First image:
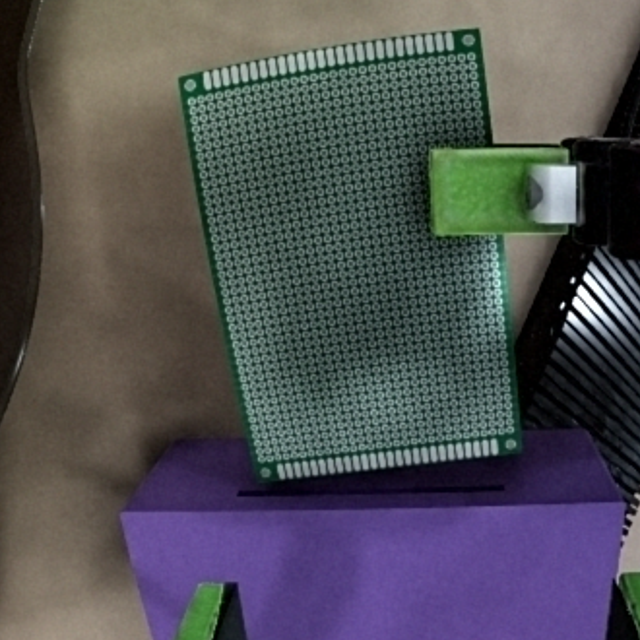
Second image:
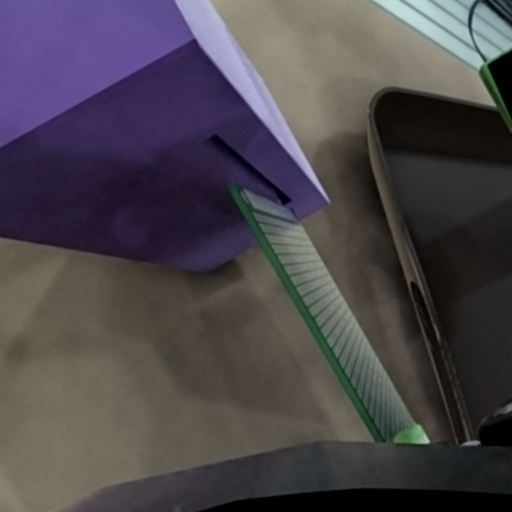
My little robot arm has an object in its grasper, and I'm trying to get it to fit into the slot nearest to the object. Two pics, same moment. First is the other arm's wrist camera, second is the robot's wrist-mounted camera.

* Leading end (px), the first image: [387, 467]
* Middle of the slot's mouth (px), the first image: [369, 491]
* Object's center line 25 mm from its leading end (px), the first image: [375, 388]
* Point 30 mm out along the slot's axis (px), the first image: [363, 398]
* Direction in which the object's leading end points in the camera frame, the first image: [0.12, 0.91, 0.40]
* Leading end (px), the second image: [267, 200]
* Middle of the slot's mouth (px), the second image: [257, 178]
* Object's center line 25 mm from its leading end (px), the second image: [314, 282]
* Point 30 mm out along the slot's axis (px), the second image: [310, 274]
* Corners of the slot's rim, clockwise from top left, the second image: [200, 142], [215, 134], [292, 200], [283, 205]
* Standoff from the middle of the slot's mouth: 8.1 mm
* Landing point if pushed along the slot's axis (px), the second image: [252, 173]
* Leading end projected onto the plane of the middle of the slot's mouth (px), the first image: [389, 491]
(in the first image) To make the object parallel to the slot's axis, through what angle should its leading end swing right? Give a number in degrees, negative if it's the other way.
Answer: -5.7
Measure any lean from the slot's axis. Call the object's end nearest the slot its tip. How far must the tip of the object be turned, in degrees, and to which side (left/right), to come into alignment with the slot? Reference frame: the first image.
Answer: 5.7 degrees, left
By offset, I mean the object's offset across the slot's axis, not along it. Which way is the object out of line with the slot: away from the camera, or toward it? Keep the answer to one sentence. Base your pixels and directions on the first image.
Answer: It is out of line toward the camera.
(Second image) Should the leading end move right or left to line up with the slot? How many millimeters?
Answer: Right, 0.5 mm
